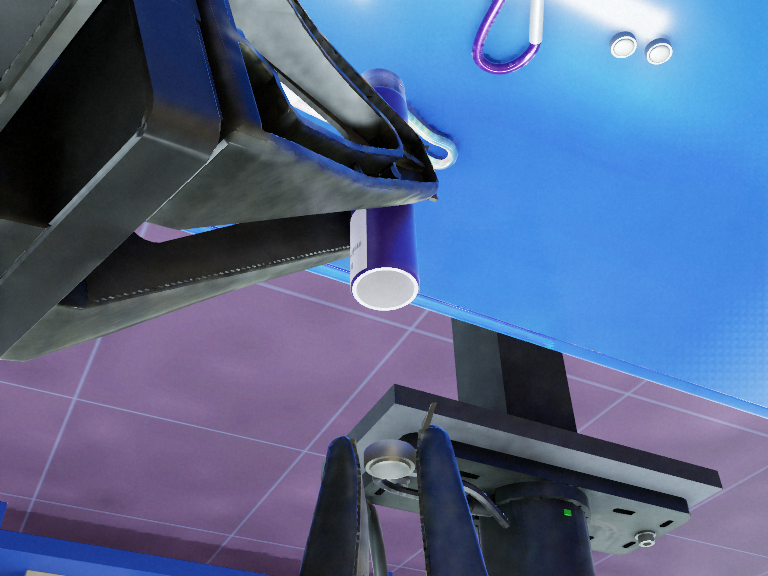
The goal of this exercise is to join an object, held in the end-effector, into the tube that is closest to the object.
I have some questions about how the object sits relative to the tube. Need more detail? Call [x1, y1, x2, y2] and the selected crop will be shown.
[180, 190, 510, 520]
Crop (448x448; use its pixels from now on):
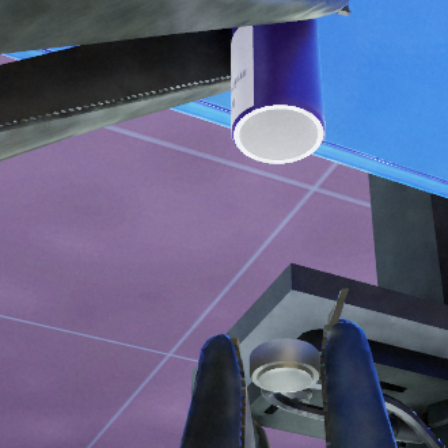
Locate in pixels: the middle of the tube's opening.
[278, 134]
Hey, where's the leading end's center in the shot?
[284, 354]
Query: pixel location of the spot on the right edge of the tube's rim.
[318, 133]
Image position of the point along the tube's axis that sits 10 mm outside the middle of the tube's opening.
[279, 193]
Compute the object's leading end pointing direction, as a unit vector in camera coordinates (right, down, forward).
[-0.02, -0.77, 0.64]
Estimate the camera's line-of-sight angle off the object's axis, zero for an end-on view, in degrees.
62 deg
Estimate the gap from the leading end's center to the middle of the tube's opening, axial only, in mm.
29.9 mm
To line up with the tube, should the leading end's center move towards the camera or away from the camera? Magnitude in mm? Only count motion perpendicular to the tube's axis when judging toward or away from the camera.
Towards, 6.6 mm
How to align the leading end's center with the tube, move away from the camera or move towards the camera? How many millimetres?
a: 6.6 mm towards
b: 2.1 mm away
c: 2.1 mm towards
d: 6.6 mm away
a
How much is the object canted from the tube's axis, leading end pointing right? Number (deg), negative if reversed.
0
